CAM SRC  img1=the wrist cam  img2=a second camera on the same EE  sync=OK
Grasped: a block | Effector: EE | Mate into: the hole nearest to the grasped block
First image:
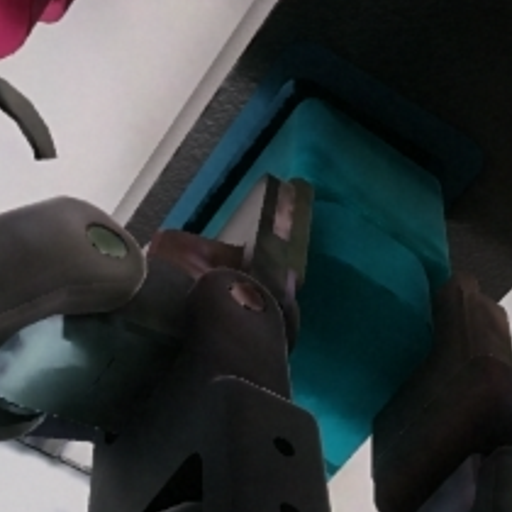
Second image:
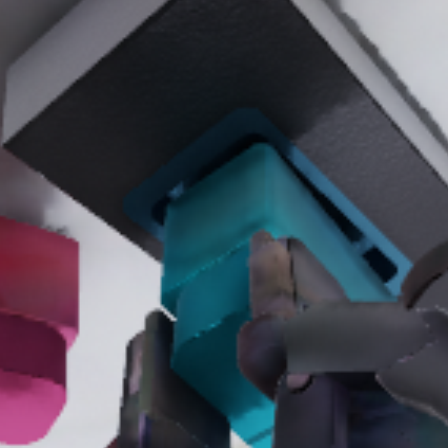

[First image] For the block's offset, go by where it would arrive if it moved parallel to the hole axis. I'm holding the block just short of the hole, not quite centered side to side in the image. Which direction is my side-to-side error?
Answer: Rightward.

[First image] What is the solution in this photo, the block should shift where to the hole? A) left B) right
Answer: A

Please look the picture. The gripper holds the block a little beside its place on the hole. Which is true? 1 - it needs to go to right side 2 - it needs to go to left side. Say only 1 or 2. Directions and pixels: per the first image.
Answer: 2

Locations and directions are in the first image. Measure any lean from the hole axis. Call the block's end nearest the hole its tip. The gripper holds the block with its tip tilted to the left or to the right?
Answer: The tip is tilted to the left.

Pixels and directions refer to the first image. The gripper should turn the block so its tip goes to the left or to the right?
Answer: So the tip goes to the right.

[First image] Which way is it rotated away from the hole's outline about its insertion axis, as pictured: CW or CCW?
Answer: CW

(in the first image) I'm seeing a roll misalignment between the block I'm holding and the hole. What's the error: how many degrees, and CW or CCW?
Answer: 3° CW

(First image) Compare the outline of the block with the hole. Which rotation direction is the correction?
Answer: Counterclockwise

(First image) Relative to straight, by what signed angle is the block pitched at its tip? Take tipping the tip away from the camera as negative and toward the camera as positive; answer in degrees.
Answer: -10°
